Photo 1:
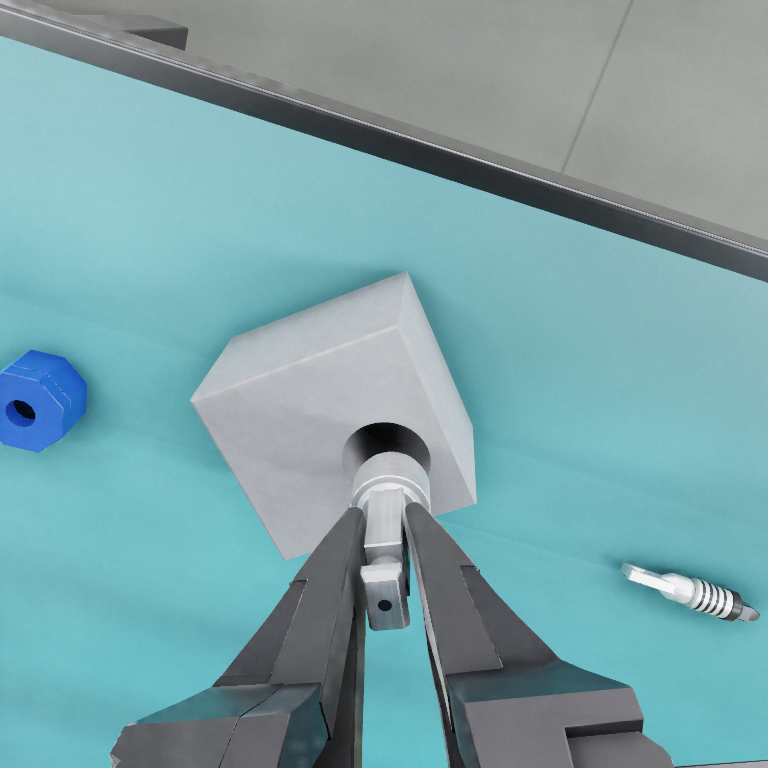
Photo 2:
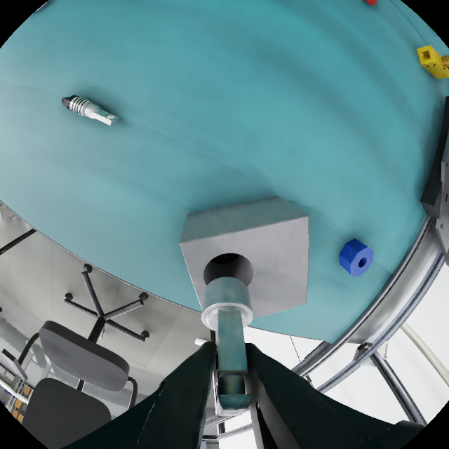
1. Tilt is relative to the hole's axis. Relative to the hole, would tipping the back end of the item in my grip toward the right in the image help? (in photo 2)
Yes
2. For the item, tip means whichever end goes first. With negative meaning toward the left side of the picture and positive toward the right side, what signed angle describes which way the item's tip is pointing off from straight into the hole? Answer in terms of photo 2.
+4°
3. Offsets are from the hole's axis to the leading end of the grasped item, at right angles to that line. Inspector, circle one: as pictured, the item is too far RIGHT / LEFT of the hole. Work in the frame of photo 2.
Left
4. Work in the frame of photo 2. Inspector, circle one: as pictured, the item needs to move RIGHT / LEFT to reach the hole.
Right
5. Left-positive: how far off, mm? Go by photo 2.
2.9 mm
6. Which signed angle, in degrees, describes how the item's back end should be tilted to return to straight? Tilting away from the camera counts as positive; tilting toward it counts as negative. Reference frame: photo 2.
-4°
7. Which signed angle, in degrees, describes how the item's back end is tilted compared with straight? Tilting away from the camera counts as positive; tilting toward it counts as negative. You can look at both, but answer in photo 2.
+4°
